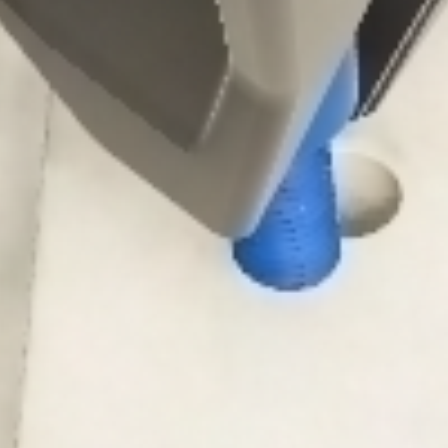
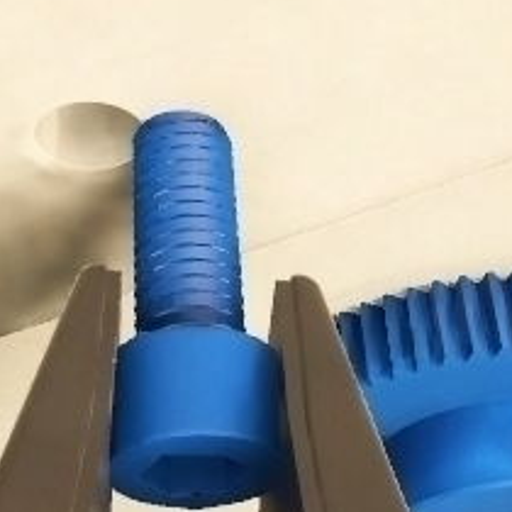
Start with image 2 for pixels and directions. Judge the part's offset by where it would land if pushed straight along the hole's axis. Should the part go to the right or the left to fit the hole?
It should go to the left.
